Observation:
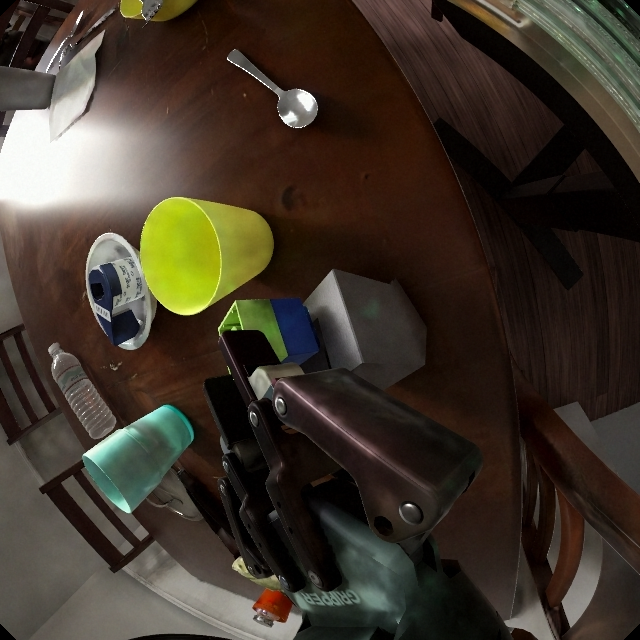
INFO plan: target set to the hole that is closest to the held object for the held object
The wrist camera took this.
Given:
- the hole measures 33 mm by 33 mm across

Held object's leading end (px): (302, 335)
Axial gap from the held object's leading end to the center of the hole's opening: 4.7 mm

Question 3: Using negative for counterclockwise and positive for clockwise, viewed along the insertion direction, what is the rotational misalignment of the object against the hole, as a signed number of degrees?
+5°

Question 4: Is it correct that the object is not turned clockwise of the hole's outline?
No

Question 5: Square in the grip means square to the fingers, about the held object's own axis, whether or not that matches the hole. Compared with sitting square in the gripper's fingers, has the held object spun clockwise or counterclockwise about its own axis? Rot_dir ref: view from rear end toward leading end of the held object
Clockwise

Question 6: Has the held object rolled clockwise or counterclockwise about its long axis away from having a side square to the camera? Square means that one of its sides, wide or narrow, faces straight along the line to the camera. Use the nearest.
Counterclockwise

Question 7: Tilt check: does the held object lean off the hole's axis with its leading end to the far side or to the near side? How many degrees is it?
4 deg to the far side

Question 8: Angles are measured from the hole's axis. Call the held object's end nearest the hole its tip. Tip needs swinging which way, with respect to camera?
Toward the camera.

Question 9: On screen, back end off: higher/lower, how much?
Lower, 11°

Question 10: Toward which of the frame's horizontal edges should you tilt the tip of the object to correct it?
Toward the bottom edge
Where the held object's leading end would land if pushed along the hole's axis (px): (308, 335)
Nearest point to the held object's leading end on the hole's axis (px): (302, 355)
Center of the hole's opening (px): (309, 356)

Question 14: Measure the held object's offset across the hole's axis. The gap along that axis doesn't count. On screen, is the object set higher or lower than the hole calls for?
higher

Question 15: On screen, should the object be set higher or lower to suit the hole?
lower
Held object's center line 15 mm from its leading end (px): (279, 337)
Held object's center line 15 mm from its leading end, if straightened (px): (279, 332)
